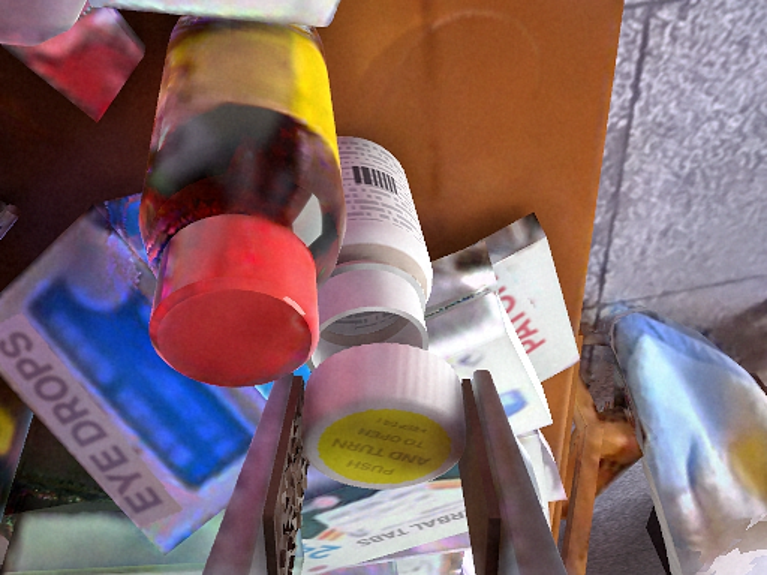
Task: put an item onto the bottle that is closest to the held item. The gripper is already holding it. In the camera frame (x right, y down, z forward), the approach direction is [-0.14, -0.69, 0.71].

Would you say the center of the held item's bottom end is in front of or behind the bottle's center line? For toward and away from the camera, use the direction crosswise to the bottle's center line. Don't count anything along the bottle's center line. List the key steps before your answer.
Leading end at (383, 394), bottle at (367, 350)
Gap along the axis ≈ 12.3 mm
Pushed straight on, it lands at (376, 355)
Its miss has a component of 6.8 px away from the viewer
Scale that way ≈ 2.6 px/mm
Offset = 6.8 / 2.6 = 2.6 mm
=> Behind

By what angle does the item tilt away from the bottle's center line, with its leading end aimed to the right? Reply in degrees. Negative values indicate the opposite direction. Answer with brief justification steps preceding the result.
Leading end at (383, 394)
10 mm back along its center line: (384, 430)
If it were straight, that would be at (389, 429)
The difference has a component of 5.6 px to the left
At about 4.38 px/mm, that's 5.6 / 4.38 = 1.3 mm
Its tail end leans asin(1.3 / 10) = 7° that way, so its leading end points to the right
=> 7

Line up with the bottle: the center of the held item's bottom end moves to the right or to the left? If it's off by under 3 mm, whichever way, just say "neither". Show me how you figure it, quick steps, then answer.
Leading end at (383, 394), bottle at (367, 350)
Gap along the axis ≈ 12.3 mm
Pushed straight on, it lands at (376, 355)
Its miss has a component of 8.0 px to the right
Scale that way ≈ 4.0 px/mm
Offset = 8.0 / 4.0 = 2.0 mm
=> neither
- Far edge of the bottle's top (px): (374, 388)
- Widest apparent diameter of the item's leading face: 157 px
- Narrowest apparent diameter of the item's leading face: 97 px
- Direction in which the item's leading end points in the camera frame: [-0.01, -0.69, 0.72]
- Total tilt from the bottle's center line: 7°
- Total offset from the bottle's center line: 3.3 mm
